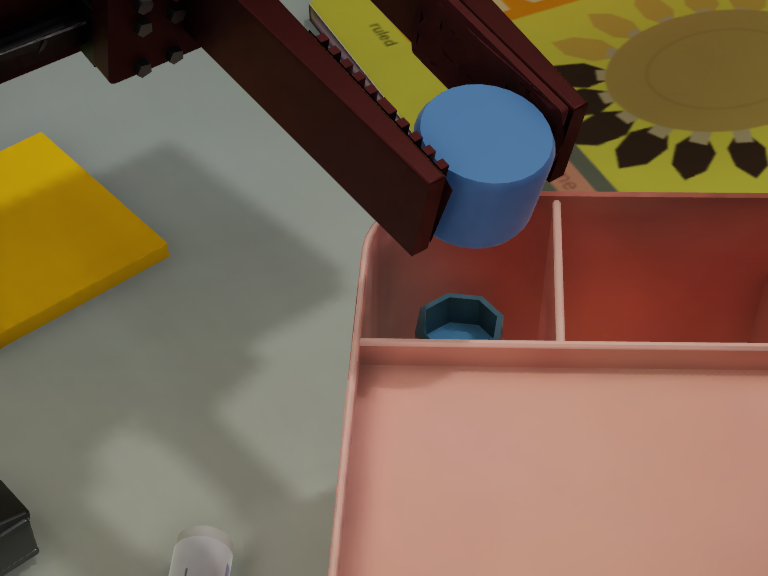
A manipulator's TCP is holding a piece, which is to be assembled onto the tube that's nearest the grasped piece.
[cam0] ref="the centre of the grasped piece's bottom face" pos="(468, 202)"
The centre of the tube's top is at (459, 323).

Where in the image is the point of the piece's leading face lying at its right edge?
(530, 209)

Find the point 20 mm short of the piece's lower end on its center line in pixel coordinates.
(485, 136)

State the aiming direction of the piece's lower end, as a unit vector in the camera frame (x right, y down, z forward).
[-0.12, 0.60, 0.79]

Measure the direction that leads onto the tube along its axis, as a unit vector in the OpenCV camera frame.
[0.02, 0.72, 0.69]

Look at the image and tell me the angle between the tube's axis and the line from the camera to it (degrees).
44.9°

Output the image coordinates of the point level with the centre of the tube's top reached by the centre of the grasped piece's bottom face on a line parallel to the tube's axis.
(465, 354)

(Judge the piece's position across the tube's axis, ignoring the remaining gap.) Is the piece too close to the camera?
Yes.

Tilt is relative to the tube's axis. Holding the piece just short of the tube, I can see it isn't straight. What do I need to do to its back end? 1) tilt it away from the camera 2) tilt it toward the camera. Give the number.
1

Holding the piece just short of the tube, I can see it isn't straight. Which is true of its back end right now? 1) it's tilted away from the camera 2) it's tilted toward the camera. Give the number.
2

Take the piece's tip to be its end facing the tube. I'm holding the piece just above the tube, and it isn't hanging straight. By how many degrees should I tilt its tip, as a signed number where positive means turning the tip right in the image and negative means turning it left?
8.8°
